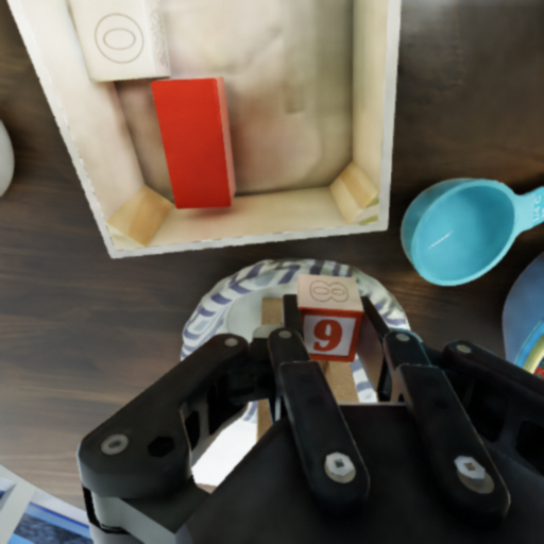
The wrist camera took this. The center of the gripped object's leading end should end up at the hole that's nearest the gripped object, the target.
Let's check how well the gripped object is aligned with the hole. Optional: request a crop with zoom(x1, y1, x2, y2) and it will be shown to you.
zoom(230, 260, 420, 450)
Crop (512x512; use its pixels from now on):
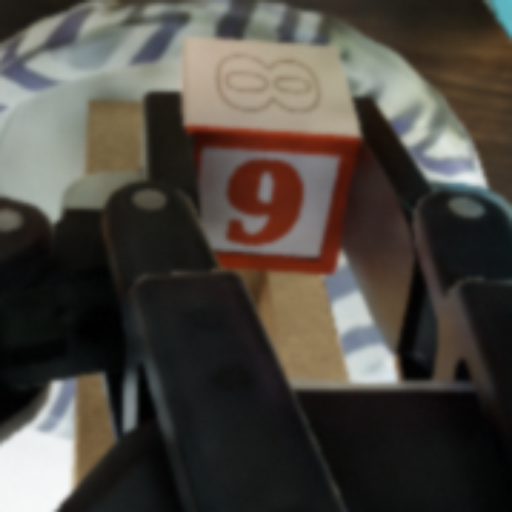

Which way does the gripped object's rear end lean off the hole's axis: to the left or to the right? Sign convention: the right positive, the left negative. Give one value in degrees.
-1

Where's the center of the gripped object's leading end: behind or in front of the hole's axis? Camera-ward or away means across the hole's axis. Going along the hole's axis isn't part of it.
Behind

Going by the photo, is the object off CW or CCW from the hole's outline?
It's off 3° CW.

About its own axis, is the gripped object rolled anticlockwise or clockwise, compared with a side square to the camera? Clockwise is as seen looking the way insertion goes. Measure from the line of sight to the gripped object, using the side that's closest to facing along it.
Anticlockwise

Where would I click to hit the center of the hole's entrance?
(202, 321)

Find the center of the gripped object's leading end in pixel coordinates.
(247, 213)

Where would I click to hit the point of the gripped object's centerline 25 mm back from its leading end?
(264, 102)

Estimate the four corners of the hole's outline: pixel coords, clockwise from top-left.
(127, 262), (266, 268), (289, 388), (129, 382)

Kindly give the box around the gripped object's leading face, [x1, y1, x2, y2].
[169, 158, 336, 276]

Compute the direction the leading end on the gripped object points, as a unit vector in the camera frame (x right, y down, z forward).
[-0.04, 0.86, 0.51]

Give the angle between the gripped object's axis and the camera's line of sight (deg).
49°

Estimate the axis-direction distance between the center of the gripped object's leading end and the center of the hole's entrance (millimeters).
27.9 mm

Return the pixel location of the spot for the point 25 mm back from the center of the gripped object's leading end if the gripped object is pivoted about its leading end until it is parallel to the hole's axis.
(266, 103)
